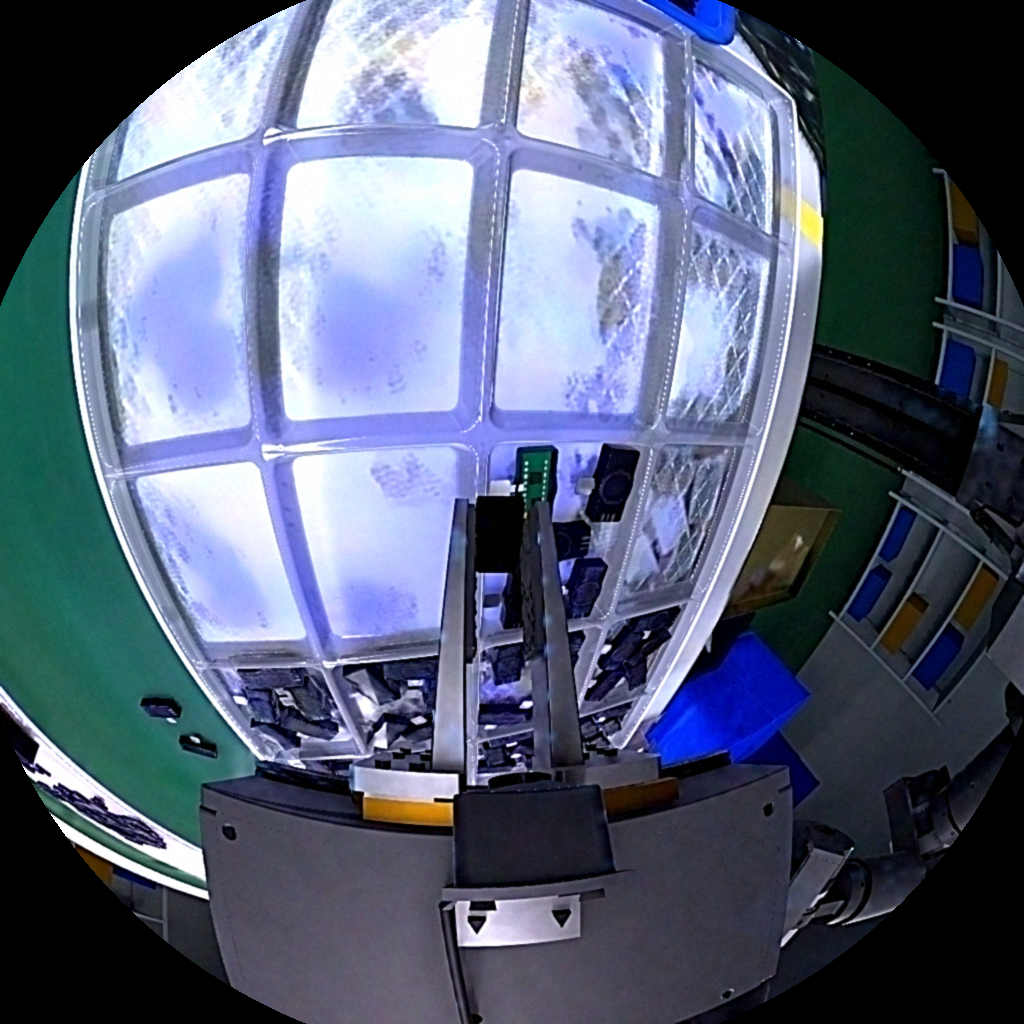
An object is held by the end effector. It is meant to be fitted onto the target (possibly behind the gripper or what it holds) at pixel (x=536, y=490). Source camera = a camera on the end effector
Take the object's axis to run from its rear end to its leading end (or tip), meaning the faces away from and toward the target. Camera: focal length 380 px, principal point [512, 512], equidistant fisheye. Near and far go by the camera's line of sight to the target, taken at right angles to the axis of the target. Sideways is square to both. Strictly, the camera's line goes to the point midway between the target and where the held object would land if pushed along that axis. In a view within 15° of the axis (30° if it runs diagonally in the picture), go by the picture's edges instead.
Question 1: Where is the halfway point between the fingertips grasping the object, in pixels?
[499, 522]
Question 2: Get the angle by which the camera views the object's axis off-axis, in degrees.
43
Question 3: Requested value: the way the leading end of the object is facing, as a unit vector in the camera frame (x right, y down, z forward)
[-0.06, -0.63, 0.77]
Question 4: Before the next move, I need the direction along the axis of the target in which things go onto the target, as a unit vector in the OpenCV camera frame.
[-0.29, -0.48, 0.83]
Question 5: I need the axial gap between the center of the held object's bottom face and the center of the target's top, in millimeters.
17.1
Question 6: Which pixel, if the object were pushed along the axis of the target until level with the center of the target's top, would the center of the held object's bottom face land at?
[486, 511]
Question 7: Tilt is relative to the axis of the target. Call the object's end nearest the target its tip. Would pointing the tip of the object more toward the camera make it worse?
Yes
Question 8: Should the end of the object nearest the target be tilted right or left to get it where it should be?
left
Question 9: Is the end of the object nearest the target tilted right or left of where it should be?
right
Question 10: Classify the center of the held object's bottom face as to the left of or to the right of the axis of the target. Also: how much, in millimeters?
20.2 mm left
